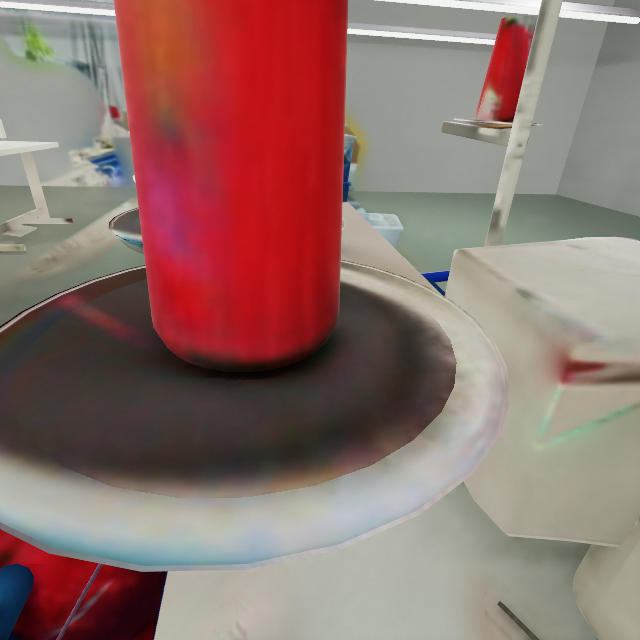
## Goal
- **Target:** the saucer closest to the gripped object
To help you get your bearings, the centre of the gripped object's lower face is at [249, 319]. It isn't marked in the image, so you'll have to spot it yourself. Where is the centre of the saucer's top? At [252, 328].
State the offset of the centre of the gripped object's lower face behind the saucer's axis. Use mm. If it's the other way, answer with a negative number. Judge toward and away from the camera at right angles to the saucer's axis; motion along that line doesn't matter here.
-3

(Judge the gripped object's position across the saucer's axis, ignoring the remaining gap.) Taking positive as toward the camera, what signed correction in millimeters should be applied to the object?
-3 mm

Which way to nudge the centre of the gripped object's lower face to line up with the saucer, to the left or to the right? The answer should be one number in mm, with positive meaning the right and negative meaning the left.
1

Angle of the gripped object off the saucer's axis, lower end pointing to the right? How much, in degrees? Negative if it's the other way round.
0

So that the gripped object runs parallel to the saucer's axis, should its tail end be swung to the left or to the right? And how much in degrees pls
0°

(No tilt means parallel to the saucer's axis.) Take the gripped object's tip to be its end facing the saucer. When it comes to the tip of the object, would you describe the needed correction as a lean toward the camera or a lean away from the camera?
Toward
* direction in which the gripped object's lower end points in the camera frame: [-0.06, 0.85, 0.52]
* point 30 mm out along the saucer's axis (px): [247, 220]
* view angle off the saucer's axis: 61°
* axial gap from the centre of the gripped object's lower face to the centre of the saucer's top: 4 mm
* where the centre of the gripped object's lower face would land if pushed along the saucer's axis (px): [250, 333]
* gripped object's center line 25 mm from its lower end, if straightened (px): [244, 226]
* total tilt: 4°
